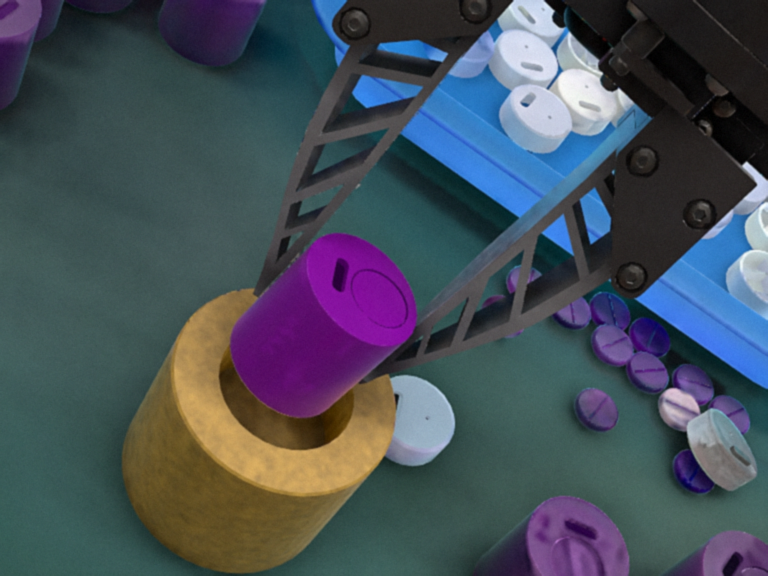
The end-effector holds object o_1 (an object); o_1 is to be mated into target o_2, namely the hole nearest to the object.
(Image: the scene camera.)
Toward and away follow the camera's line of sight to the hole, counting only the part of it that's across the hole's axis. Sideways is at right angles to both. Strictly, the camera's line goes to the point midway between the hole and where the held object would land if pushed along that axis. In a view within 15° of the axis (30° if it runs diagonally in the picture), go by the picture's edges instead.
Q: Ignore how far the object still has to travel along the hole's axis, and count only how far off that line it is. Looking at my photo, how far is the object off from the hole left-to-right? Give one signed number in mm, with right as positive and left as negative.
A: -4 mm
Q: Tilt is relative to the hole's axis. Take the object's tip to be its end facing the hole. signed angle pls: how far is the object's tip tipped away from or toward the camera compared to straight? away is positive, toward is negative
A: -9.0°
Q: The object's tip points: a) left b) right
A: a
